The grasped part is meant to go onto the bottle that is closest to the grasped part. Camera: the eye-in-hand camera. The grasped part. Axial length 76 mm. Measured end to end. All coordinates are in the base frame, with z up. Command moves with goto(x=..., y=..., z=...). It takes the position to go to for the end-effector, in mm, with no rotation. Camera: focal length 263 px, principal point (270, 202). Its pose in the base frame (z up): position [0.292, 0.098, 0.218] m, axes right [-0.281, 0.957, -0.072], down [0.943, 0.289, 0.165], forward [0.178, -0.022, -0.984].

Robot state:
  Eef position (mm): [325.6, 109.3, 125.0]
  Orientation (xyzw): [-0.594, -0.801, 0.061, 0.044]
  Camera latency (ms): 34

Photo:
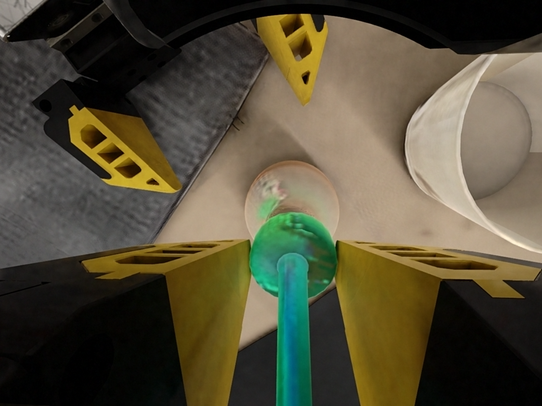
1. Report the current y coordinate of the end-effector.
109.3
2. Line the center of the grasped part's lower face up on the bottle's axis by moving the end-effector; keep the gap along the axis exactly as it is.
goto(x=325.7, y=109.1, z=125.0)
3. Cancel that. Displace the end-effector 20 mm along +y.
goto(x=325.6, y=129.3, z=125.0)
